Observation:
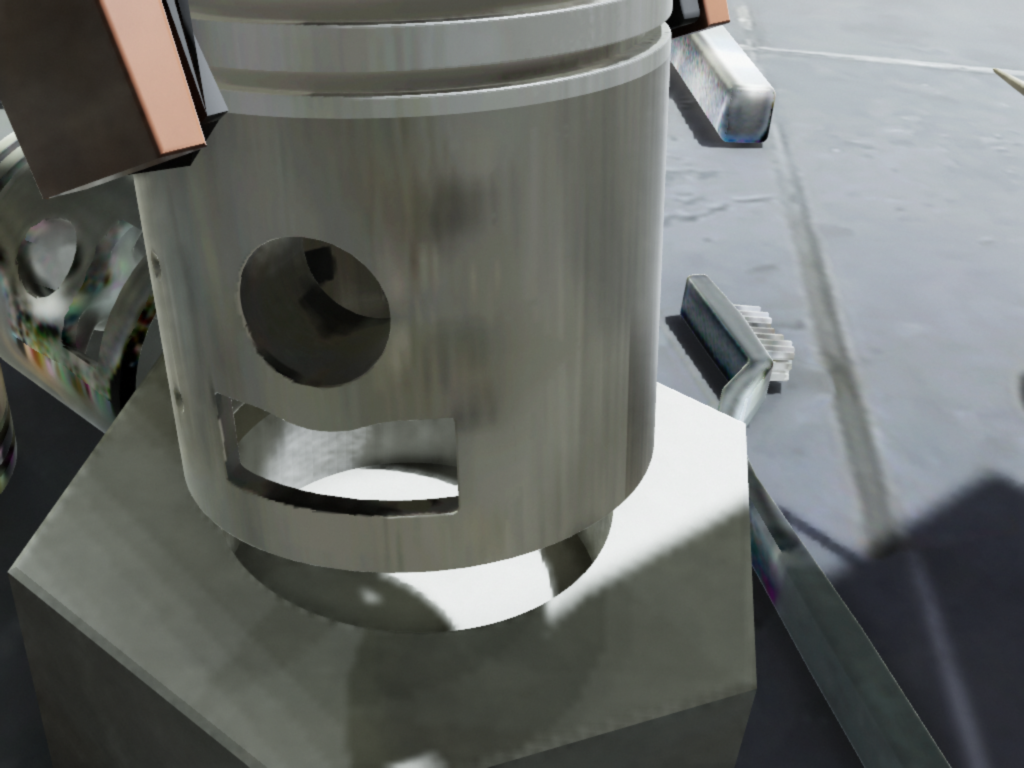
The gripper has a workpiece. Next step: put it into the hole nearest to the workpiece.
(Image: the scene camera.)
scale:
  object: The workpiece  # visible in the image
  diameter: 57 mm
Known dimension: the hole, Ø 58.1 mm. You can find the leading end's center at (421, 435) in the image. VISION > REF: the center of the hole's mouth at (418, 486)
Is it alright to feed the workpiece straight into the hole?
No. Swing the workpiece's tail end 5.0 deg right and 7.8 deg closer to the camera, pivoting on its leading end. Shift the workpiece 19 mm farther from the camera. Then slide it straight in.
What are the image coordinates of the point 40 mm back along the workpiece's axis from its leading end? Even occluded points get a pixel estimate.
(401, 113)
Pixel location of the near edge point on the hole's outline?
(412, 632)
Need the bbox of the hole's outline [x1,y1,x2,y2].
[217, 374, 613, 632]
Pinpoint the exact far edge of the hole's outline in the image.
(422, 375)
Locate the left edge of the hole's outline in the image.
(219, 480)
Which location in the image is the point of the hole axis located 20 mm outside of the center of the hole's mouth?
(422, 375)
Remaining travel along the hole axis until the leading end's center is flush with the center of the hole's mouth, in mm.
24 mm
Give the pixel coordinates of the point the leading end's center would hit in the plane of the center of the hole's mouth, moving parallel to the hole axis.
(416, 577)
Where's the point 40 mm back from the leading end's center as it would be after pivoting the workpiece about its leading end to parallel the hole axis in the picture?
(432, 130)
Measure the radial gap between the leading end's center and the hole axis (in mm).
19 mm
